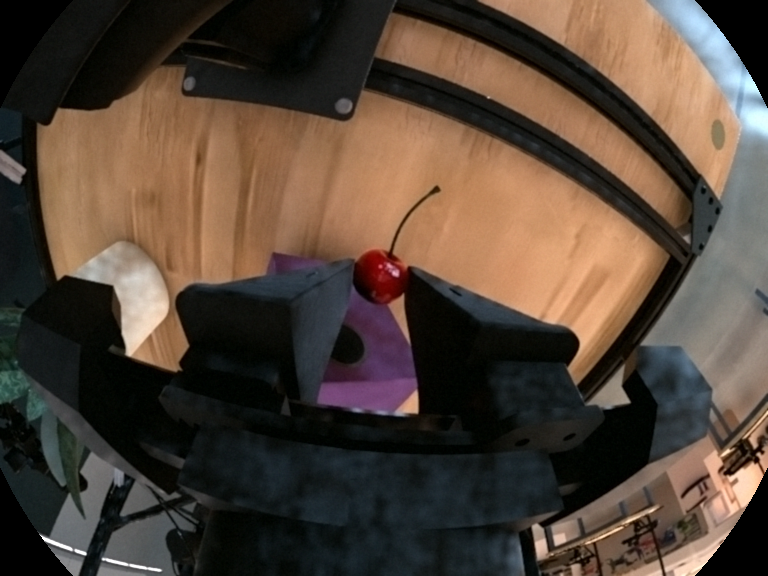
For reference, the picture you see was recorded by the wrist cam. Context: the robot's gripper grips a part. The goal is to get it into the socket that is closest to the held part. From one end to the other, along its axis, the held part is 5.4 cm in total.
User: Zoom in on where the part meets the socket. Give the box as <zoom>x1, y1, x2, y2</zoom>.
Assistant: <zoom>270, 100, 590, 420</zoom>
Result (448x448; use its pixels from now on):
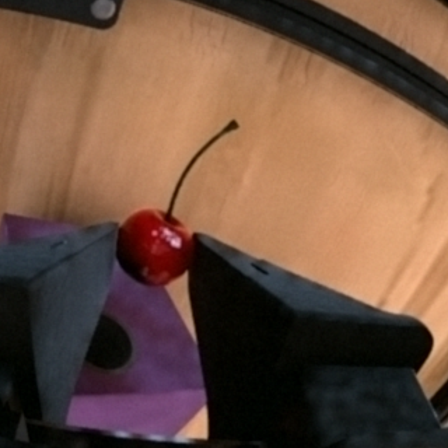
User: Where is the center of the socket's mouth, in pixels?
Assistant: (101, 339)
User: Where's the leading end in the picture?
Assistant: (138, 276)
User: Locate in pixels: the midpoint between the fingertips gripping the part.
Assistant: (155, 235)
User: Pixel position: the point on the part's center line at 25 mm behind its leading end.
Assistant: (177, 205)
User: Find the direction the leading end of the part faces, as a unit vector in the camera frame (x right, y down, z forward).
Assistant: [-0.47, 0.81, 0.35]
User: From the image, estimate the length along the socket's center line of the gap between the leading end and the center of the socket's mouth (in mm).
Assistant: 31.7
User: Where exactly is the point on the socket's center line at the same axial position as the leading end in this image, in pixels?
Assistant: (140, 272)
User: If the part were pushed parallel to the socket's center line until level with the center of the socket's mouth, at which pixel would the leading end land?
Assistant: (99, 343)
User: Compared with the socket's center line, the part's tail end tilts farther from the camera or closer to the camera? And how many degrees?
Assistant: 8° farther
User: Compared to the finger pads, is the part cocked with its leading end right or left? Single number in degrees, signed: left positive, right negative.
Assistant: +20
